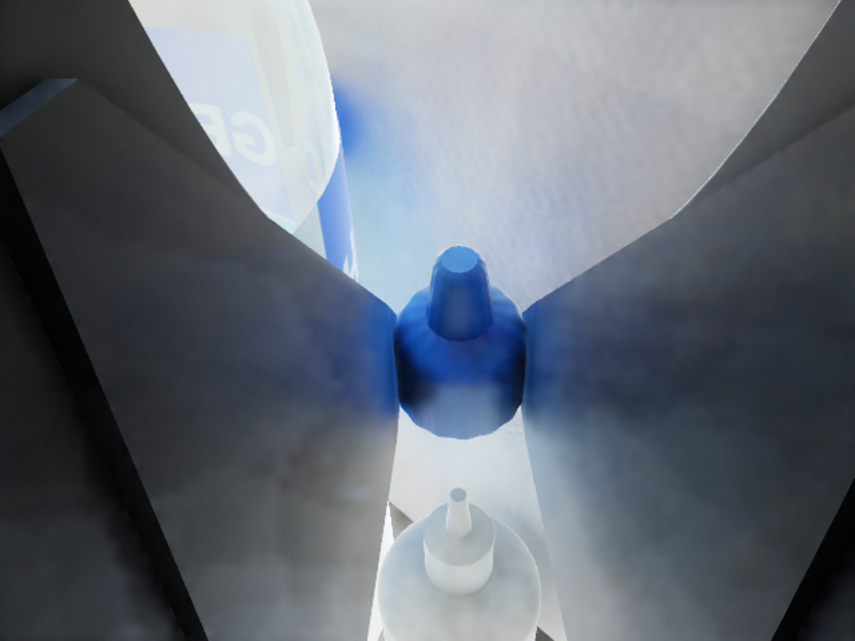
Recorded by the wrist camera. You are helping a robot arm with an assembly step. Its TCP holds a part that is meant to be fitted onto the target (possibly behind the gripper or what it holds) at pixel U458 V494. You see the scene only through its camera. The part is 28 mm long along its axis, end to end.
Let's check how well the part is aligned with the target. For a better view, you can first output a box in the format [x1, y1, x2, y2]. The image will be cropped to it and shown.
[250, 140, 670, 560]
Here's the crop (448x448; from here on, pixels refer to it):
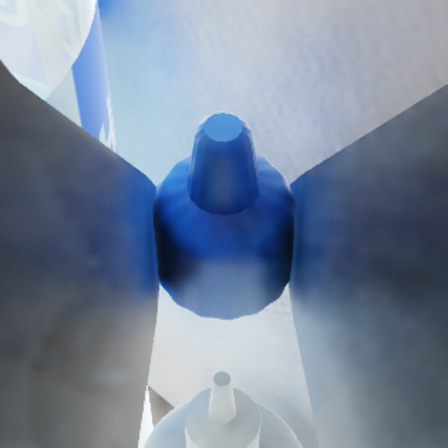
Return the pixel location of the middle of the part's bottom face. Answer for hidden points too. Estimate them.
(224, 257)
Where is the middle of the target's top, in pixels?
(222, 378)
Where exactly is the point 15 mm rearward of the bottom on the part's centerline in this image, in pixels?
(223, 194)
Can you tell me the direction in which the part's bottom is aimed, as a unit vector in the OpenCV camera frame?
[0.04, 0.60, 0.80]
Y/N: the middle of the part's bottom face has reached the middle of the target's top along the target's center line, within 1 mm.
no
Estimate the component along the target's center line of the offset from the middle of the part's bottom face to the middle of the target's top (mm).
31.9
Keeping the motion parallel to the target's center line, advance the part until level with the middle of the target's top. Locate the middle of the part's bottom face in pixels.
(224, 377)
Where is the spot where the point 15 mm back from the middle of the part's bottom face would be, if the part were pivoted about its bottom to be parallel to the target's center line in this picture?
(224, 181)
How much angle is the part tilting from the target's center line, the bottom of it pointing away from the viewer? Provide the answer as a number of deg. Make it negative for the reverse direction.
9
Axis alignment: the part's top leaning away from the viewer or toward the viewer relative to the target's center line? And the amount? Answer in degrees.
9° toward
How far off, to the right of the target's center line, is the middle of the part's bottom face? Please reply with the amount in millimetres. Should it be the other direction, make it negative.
0.4
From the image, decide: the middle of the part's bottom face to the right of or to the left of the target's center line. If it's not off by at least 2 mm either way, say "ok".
ok
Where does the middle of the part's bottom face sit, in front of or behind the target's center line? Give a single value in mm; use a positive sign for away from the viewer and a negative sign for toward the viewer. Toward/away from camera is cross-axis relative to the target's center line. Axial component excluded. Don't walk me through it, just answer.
0.2
